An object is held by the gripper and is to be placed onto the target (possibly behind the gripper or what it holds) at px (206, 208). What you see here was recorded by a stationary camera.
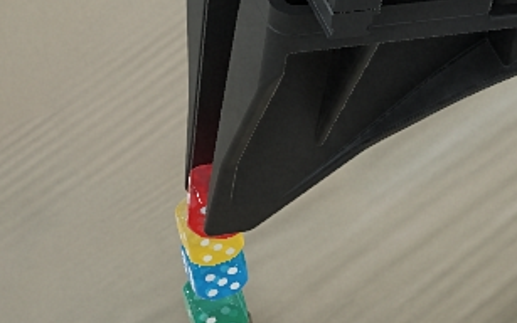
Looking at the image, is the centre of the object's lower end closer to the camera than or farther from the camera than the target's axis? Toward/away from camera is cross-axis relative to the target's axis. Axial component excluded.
Closer
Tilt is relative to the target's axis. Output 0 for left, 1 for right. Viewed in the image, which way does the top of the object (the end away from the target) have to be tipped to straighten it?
0
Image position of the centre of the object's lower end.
[214, 221]
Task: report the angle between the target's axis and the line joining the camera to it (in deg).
43
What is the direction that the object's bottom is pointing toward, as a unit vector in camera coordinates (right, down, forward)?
[-0.15, 0.75, 0.65]
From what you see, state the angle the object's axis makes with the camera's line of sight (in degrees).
47
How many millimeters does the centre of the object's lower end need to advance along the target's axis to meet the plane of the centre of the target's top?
2.0 mm
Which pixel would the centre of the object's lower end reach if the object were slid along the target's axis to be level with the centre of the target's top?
[215, 226]
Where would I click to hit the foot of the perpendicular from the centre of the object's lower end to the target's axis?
[205, 203]
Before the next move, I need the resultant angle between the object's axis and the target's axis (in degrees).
12
